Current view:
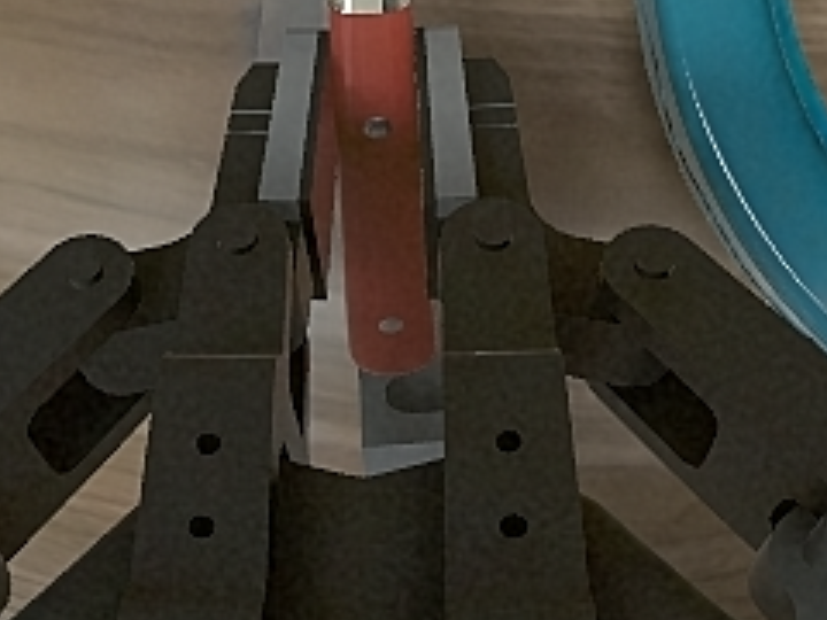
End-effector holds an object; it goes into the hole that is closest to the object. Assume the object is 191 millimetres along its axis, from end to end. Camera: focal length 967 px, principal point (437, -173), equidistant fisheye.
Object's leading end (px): (394, 363)
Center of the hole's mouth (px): (430, 391)
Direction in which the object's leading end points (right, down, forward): [0.01, 0.93, 0.37]
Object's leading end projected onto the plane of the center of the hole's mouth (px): (396, 384)
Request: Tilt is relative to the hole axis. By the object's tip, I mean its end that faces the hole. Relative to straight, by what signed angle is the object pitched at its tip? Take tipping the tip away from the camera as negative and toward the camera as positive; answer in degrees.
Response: -4.6°
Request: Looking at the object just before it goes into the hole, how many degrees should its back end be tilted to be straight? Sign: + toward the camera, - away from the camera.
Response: -4.6°
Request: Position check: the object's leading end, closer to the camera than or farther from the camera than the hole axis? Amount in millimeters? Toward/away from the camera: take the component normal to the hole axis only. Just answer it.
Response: 3 mm farther
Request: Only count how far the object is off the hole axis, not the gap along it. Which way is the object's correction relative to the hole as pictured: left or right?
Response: Right
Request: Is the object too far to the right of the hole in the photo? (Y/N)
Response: N
